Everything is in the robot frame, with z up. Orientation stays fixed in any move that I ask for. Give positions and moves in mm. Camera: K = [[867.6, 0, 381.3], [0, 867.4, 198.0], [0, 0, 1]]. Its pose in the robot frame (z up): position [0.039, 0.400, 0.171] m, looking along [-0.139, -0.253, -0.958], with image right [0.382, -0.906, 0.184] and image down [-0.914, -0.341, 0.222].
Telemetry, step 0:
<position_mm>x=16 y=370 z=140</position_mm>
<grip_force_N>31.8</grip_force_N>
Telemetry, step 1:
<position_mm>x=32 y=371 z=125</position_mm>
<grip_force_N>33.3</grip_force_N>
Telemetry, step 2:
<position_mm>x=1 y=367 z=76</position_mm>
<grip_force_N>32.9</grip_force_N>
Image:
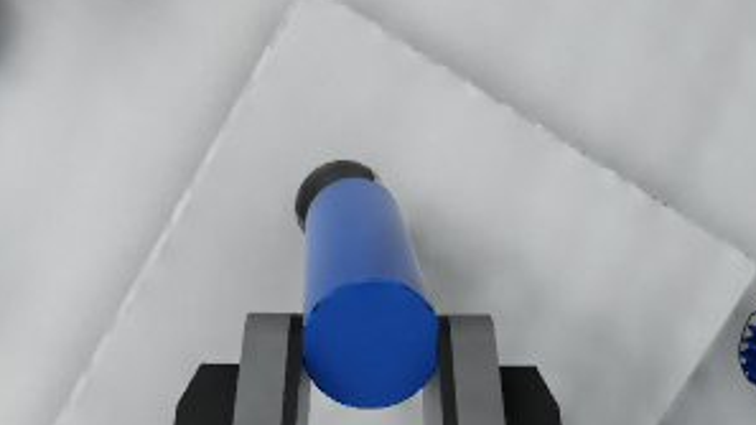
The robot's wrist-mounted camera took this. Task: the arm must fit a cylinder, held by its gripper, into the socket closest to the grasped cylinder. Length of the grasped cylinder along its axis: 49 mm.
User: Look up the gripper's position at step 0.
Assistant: x=16 y=370 z=140
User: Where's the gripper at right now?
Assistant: x=1 y=367 z=76
